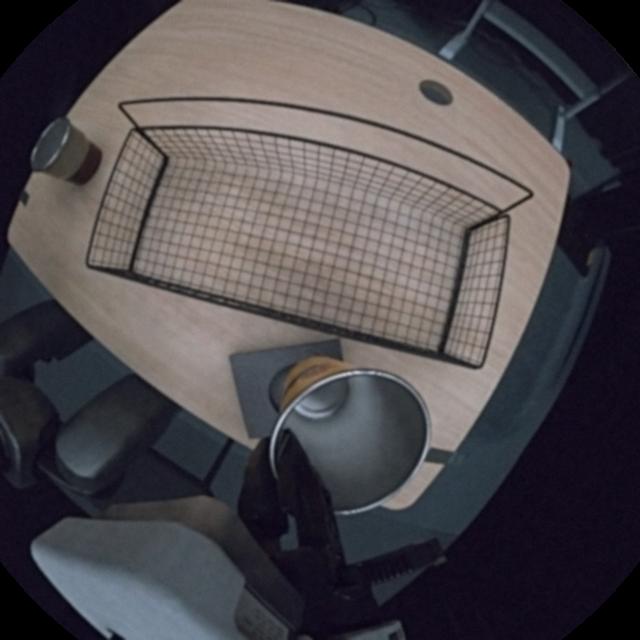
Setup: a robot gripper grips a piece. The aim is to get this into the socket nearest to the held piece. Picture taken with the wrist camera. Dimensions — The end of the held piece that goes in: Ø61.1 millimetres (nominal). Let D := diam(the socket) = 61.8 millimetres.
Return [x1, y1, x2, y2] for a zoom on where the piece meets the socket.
[200, 260, 410, 470]
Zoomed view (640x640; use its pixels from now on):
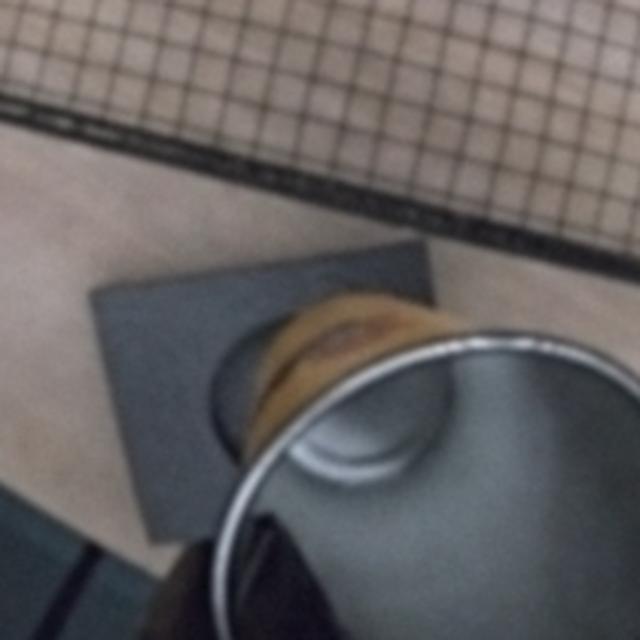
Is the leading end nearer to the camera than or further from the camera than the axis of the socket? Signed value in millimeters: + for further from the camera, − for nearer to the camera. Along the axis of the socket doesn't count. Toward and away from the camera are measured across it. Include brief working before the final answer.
Leading end at [360, 394], socket at [305, 408]
Gap along the axis ≈ 24.9 mm
Pushed straight in, it lands at [358, 370]
Its miss has a component of 39.7 px nearer to the camera
Scale that way ≈ 3.0 px/mm
Offset = 39.7 / 3.0 = 13.2 mm
Answer: -13.2
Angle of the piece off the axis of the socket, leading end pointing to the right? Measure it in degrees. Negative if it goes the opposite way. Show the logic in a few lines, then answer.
Leading end at [360, 394]
50 mm back along its center line: [397, 455]
If it were straight, that would be at [365, 460]
The difference has a component of 31.3 px to the right
At about 4.38 px/mm, that's 31.3 / 4.38 = 7.1 mm
Its tail end leans asin(7.1 / 50) = 8° that way, so its leading end points to the left
Answer: -8
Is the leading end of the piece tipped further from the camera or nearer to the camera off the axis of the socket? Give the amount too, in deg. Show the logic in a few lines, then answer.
Leading end at [360, 394]
50 mm back along its center line: [397, 455]
If it were straight, that would be at [365, 460]
The difference has a component of 4.9 px nearer to the camera
At about 3.99 px/mm, that's 4.9 / 3.99 = 1.2 mm
Its tail end leans asin(1.2 / 50) = 1° that way, so its leading end points further from the camera
Answer: Further, 1 degree
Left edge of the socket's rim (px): [209, 403]
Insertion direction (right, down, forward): [-0.03, -0.06, 1.00]
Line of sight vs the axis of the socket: 19 degrees
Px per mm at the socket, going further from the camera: 3.0
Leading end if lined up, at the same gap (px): [302, 435]
